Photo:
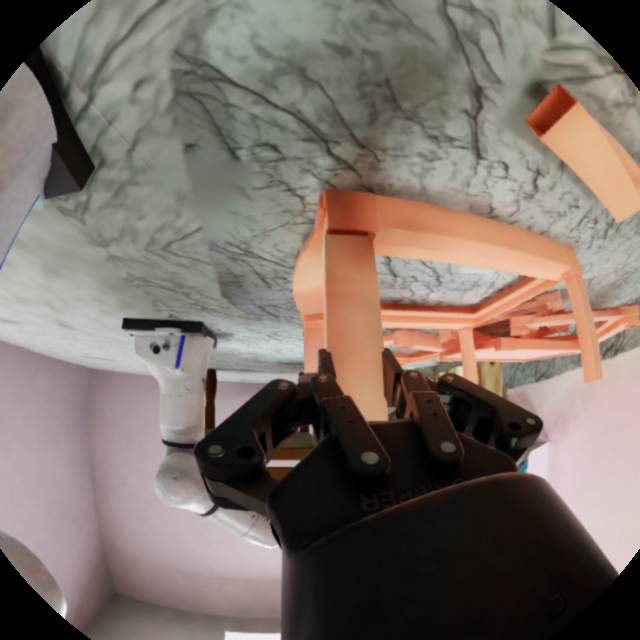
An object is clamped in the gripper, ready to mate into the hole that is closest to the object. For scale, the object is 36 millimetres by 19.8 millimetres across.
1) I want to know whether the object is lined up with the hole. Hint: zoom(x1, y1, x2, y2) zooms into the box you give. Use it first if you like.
zoom(210, 190, 460, 440)
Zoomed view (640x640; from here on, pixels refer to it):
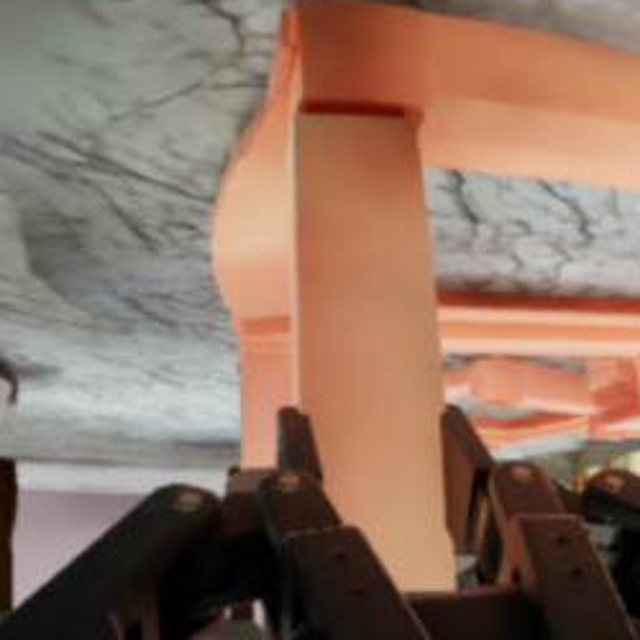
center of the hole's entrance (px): [361, 123]
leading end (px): [350, 135]
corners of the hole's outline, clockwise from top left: [305, 99], [430, 110], [410, 146], [295, 137]
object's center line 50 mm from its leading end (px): [361, 292]
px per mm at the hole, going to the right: 3.3
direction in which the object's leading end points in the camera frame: [-0.01, -0.95, 0.32]
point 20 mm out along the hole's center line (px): [365, 181]
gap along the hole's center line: 5 mm
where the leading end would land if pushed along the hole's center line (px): [349, 121]
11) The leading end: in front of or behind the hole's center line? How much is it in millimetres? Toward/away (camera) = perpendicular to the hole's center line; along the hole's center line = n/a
in front, 2 mm
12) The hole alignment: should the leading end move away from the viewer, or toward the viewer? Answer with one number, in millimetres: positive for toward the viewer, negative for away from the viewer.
-2
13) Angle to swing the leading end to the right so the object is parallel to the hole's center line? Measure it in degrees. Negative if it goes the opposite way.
0
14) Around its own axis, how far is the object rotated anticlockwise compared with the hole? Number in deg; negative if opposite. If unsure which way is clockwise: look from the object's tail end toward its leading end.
4
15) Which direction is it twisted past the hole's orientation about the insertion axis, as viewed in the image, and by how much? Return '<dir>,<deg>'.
counterclockwise,4
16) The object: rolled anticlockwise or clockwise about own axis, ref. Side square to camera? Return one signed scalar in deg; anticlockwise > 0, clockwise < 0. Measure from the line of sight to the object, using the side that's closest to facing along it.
-10
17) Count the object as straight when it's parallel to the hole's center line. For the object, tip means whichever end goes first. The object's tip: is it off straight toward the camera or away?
Away, by 2°.
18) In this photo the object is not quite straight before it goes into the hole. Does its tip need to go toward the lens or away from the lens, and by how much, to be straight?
Toward the lens, 2°
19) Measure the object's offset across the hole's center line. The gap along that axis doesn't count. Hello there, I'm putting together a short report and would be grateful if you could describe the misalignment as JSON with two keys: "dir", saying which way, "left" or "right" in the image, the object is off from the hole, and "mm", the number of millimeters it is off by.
{"dir": "left", "mm": 4}
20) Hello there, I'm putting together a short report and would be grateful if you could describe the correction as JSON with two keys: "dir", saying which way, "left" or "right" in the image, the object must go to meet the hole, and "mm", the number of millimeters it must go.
{"dir": "right", "mm": 4}
